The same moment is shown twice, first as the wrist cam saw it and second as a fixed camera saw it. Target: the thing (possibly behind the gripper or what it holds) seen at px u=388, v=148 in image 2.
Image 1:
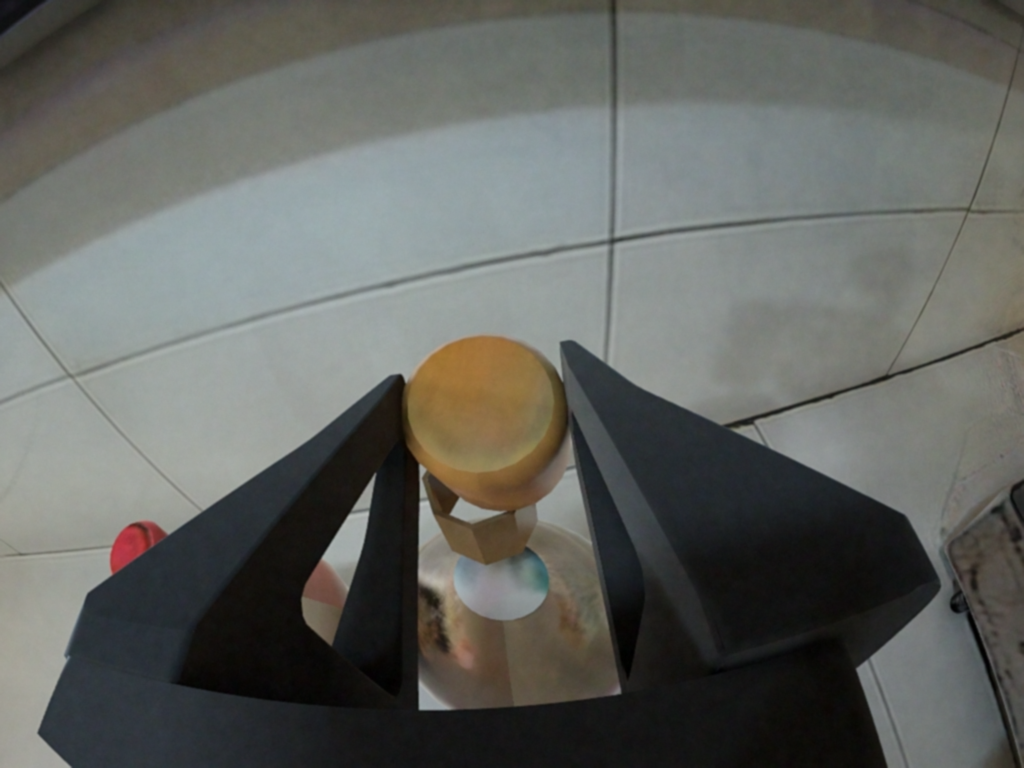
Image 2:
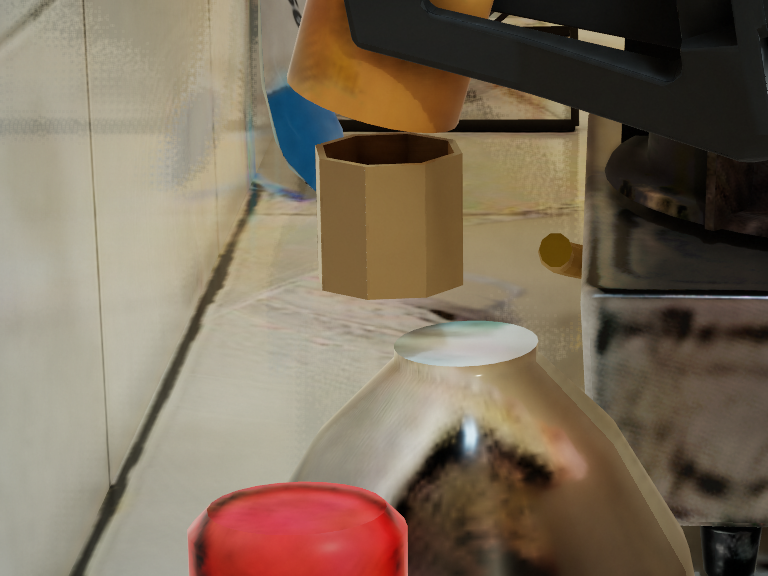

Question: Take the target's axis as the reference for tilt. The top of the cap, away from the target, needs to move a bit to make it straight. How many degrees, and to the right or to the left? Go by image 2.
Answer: 16° to the left
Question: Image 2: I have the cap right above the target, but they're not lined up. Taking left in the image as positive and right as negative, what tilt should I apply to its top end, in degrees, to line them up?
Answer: 16°
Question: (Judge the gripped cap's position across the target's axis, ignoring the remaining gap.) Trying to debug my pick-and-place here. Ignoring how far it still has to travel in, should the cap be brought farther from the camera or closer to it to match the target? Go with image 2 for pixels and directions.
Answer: Closer
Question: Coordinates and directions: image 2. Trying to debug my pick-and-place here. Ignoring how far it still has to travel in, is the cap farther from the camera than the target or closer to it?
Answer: Farther
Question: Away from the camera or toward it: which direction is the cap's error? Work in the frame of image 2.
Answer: Away from the camera.
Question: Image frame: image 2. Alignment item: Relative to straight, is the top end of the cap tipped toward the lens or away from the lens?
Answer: The top end is tipped 4° toward the lens.
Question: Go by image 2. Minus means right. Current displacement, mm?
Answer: 3 mm
